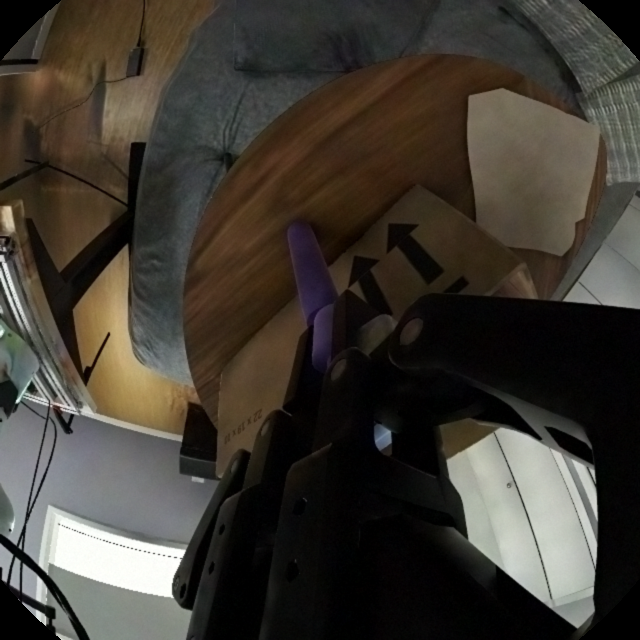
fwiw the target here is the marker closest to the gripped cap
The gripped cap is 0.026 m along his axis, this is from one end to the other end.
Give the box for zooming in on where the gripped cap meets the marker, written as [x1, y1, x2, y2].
[290, 250, 390, 350]
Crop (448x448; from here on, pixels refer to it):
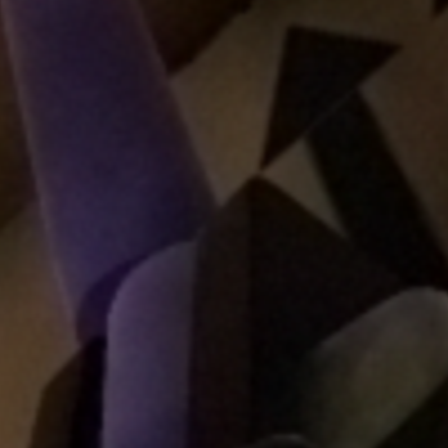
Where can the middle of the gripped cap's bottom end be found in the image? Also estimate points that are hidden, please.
(206, 316)
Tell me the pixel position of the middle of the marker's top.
(161, 320)
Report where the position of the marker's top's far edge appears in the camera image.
(179, 379)
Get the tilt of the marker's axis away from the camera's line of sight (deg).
43°
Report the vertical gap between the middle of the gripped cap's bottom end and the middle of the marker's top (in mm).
7.4 mm
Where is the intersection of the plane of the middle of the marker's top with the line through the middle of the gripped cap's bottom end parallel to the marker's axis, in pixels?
(188, 259)
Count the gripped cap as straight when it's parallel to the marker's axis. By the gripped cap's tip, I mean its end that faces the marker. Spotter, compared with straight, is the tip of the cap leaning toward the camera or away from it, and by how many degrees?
Away from the camera, 6°
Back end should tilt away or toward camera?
away
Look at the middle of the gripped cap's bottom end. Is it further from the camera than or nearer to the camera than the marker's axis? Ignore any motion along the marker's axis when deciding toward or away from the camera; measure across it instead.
Nearer
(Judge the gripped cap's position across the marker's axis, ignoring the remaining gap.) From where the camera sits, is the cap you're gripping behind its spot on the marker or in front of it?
In front
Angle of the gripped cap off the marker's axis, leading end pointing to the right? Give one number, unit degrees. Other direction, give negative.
6
